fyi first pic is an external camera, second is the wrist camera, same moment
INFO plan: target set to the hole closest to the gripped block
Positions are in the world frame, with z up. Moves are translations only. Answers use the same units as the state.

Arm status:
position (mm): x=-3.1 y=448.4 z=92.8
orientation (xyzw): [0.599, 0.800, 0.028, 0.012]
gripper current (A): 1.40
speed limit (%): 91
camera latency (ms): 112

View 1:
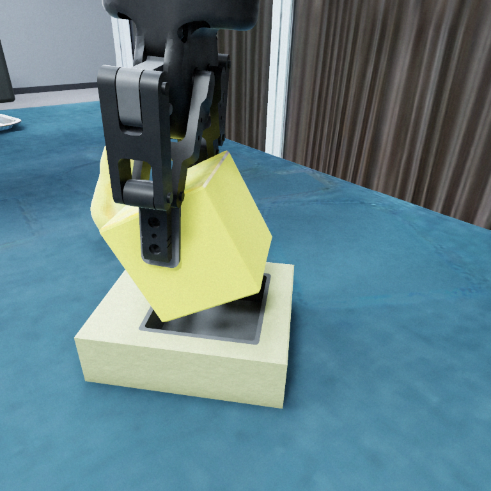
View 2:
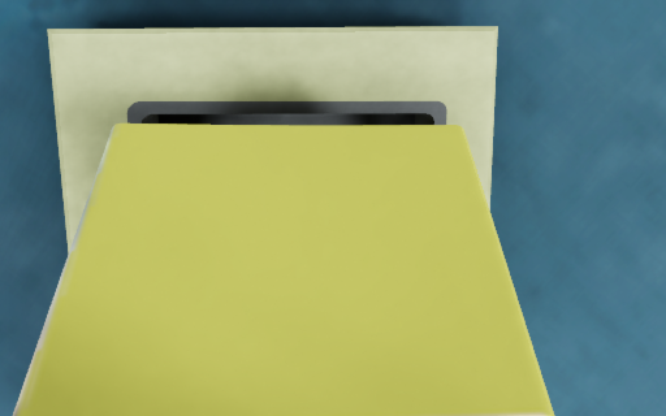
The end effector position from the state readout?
x=-3.1 y=448.4 z=92.8
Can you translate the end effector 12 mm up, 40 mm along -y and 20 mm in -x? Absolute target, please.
x=-23.1 y=408.4 z=104.8
